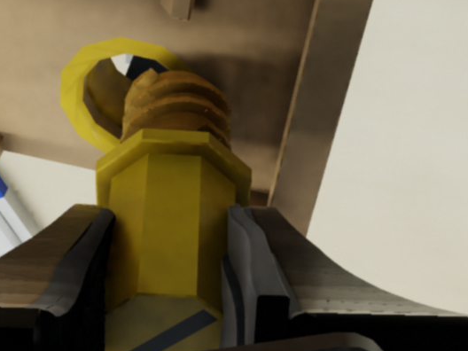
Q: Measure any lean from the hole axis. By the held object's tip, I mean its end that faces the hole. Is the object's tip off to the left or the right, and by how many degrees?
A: The left, 9°
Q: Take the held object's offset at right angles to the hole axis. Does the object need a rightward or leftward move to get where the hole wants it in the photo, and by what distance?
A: Leftward, 7.0 mm
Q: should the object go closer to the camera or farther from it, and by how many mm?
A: farther from the camera, 6.6 mm
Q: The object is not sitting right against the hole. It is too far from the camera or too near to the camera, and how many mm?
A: Too near to the camera, by 6.6 mm.
